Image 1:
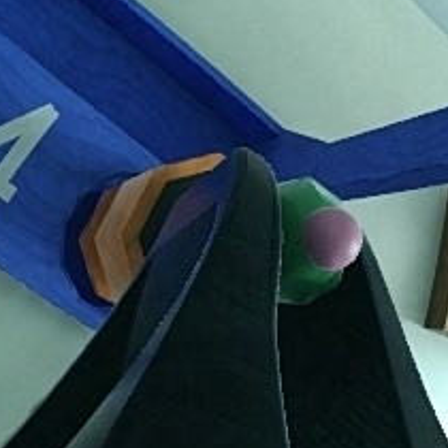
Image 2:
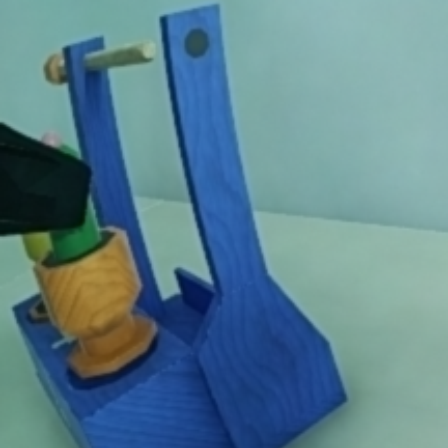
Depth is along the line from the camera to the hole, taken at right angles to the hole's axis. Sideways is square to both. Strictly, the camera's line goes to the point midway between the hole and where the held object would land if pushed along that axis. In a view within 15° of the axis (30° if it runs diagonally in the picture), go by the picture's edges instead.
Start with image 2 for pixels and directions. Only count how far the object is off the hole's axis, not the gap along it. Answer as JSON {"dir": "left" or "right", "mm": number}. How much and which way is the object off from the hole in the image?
{"dir": "right", "mm": 2}
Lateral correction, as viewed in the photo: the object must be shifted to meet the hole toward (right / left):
Left
